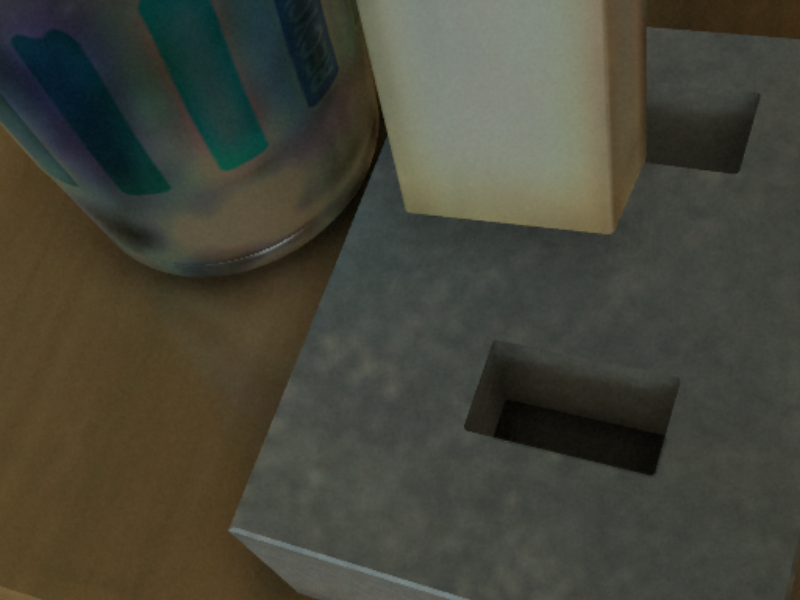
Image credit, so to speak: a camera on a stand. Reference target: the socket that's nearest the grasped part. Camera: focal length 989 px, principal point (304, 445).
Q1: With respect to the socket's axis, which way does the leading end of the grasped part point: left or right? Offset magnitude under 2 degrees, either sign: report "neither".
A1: neither

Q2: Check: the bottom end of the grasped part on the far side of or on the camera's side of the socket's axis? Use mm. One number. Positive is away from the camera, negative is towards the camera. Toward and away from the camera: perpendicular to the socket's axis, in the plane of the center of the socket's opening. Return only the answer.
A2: 16.4

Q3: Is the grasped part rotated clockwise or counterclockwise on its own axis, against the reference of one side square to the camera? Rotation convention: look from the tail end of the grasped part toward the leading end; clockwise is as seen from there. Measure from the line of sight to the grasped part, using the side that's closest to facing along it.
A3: Clockwise

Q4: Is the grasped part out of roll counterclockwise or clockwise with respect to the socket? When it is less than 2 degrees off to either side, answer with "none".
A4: none

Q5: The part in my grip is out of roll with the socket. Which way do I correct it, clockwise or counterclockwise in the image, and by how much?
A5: Counterclockwise, by 2°.

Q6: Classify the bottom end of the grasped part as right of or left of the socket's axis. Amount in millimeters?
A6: Left, 3.4 mm

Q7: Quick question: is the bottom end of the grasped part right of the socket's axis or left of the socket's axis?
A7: Left

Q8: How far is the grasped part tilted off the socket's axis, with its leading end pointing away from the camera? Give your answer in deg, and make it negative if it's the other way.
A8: -16

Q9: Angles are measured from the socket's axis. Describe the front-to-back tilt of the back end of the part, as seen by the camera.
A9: Leaning away from the camera
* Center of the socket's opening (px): (569, 404)
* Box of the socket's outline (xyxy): [462, 339, 681, 476]
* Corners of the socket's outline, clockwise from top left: (493, 339), (681, 377), (654, 476), (462, 429)
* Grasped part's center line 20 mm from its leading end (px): (505, 38)
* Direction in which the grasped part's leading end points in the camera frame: [0.26, 0.61, 0.75]
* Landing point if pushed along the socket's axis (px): (536, 307)
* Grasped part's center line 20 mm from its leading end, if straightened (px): (510, 71)
